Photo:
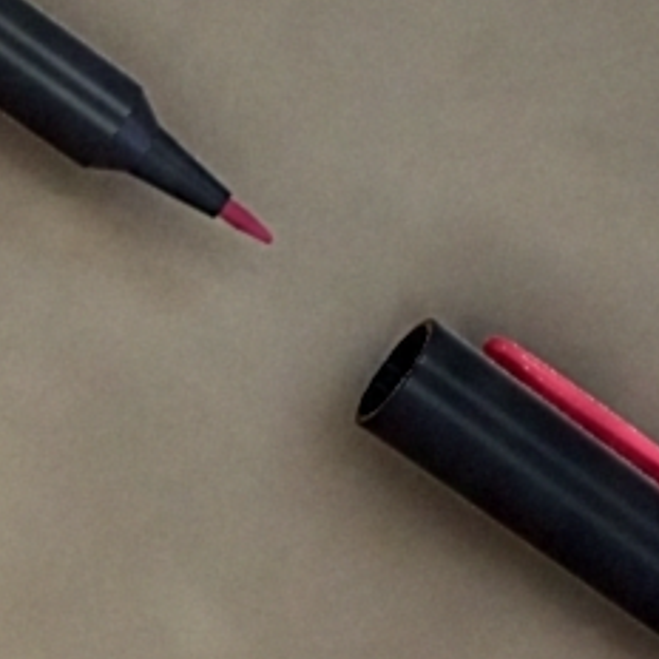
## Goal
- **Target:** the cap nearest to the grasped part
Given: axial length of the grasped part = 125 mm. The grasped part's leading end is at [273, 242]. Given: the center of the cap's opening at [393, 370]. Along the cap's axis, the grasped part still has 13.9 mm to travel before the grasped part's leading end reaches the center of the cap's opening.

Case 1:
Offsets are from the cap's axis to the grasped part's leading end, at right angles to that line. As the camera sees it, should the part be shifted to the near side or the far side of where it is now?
the near side
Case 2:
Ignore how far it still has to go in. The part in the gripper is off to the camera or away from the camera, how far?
Away from the camera, 2.3 mm.
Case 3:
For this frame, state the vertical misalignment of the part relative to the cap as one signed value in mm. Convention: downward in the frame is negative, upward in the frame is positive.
+2.7 mm
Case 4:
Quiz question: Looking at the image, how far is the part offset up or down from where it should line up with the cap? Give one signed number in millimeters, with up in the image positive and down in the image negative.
+2.7 mm
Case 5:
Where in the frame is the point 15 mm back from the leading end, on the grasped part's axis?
[124, 135]
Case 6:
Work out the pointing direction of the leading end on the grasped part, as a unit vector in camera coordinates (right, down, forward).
[0.79, 0.57, 0.22]
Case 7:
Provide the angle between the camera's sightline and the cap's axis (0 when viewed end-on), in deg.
77°
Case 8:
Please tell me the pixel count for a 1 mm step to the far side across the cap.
2.7
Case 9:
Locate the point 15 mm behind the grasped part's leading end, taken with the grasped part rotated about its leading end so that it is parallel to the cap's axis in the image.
[124, 134]
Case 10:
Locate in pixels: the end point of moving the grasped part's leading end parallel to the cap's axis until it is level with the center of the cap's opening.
[408, 340]
